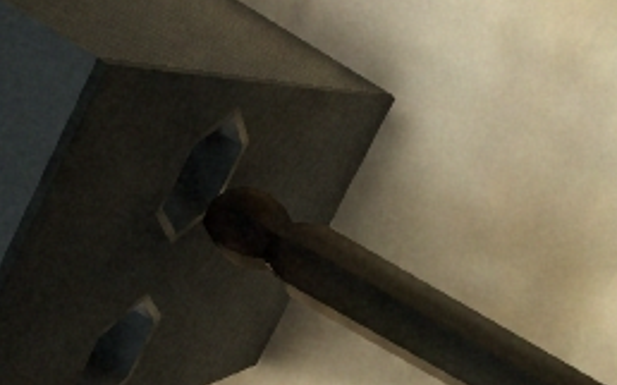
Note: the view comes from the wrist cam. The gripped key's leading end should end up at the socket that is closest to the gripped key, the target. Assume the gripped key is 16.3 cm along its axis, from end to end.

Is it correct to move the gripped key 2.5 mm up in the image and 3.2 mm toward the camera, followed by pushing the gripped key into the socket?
No. Swing the gripped key's back end 4° away from the camera, pivoting on its leading end. Then make that move, and push it straight in.
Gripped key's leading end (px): x=218, y=210
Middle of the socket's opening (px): x=204, y=176
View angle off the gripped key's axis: 70°
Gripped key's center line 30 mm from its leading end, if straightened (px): x=461, y=350
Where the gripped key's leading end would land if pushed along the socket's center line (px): x=201, y=200
